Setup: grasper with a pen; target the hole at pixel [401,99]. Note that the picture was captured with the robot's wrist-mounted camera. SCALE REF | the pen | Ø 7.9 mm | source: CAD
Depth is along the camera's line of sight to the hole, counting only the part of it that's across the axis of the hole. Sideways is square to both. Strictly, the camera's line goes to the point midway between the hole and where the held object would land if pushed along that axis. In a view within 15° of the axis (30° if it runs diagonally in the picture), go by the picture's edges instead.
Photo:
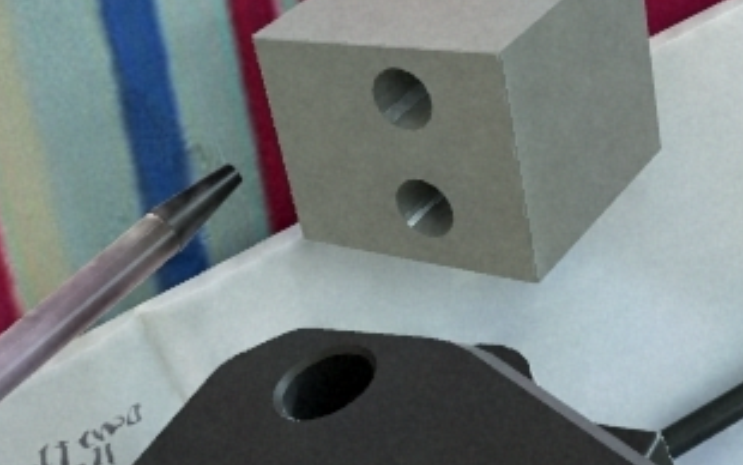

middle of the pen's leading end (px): [237, 170]
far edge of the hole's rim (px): [381, 114]
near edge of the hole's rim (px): [423, 83]
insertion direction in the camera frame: [0.64, -0.48, 0.59]
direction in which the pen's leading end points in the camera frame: [0.70, -0.57, 0.42]
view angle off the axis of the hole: 44°
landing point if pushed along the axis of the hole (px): [333, 95]
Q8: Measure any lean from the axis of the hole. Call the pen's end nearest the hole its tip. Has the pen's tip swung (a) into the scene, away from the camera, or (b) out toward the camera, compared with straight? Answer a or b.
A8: b
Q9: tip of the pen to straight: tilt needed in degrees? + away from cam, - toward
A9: +11°
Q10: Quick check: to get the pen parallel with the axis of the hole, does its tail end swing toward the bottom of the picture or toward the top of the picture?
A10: up
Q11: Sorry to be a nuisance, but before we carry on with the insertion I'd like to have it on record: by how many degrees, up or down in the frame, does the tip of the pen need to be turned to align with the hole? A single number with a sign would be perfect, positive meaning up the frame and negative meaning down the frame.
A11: -2°
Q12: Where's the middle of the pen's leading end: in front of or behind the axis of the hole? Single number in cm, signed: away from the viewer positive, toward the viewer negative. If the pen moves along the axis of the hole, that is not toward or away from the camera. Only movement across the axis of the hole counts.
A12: 1.21
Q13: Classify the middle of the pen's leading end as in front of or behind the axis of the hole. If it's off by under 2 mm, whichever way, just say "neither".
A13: behind
